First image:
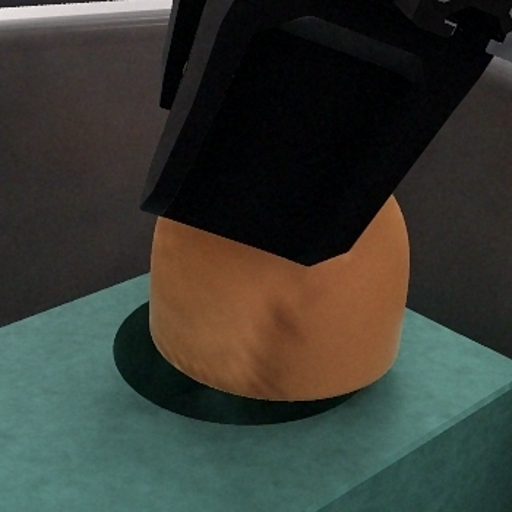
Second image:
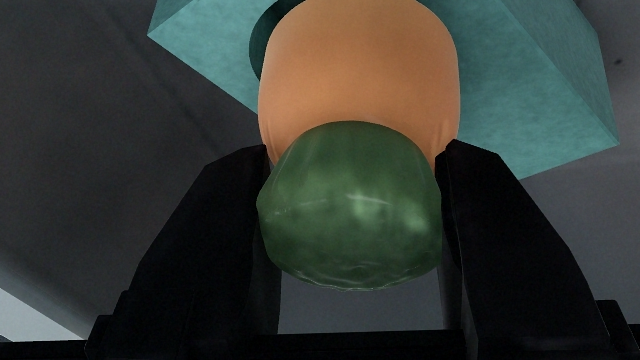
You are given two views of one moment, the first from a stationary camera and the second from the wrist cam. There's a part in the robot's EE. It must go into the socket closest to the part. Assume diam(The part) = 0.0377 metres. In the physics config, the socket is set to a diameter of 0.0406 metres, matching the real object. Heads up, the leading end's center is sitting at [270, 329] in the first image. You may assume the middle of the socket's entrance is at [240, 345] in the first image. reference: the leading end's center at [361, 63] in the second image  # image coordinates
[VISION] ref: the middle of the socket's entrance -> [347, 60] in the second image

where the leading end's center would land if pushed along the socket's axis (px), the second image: [362, 46]
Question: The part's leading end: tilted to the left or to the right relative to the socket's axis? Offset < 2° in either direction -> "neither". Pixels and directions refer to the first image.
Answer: left
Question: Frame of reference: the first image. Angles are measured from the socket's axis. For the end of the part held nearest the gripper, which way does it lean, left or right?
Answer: right
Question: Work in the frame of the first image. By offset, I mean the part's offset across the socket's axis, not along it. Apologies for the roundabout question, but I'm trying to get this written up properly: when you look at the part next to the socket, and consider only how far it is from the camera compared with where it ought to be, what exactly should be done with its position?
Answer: Move it farther from the camera
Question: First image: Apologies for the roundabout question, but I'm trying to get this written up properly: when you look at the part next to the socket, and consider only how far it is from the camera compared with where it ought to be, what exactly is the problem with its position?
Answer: It's too close to the camera
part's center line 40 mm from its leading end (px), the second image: [350, 237]
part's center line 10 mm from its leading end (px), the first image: [275, 271]
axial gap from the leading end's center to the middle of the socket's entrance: 4.7 mm
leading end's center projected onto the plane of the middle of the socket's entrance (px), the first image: [269, 356]
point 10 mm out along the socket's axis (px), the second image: [344, 97]
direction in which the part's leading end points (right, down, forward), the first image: [-0.03, 0.93, 0.37]
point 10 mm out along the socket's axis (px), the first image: [242, 288]
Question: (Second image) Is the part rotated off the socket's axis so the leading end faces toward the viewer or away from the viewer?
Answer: away
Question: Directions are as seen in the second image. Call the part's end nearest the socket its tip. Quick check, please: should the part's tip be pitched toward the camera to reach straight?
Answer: Yes
